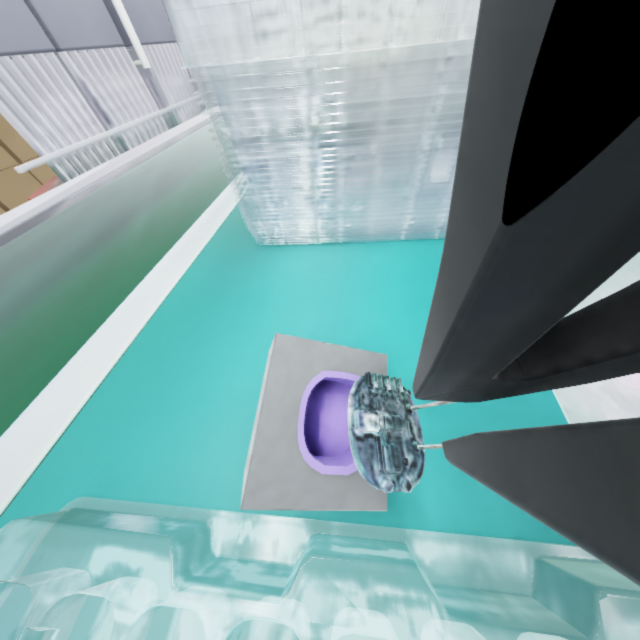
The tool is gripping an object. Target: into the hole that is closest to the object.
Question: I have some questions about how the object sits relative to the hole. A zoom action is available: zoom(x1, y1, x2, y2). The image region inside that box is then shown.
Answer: zoom(190, 270, 500, 580)
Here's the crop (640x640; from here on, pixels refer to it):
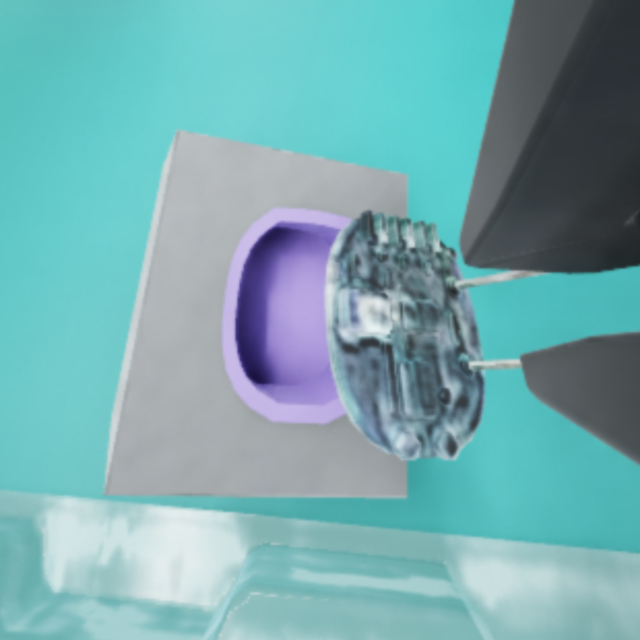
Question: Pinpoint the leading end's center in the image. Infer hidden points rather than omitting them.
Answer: (403, 321)
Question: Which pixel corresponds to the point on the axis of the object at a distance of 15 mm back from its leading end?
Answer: (517, 303)
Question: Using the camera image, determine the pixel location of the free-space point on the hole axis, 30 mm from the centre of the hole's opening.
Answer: (405, 330)
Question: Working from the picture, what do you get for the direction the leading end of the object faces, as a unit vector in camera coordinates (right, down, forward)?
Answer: [-0.43, 0.48, 0.76]
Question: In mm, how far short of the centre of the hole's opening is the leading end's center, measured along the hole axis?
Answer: 29.3 mm
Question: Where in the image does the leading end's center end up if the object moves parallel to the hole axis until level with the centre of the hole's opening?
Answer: (308, 301)
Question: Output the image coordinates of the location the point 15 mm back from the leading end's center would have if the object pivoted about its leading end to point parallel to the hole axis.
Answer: (504, 342)
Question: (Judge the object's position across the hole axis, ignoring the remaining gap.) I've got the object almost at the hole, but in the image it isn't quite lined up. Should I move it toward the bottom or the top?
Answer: bottom
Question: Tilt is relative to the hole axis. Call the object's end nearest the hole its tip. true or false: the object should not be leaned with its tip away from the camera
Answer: false
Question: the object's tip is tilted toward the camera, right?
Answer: yes
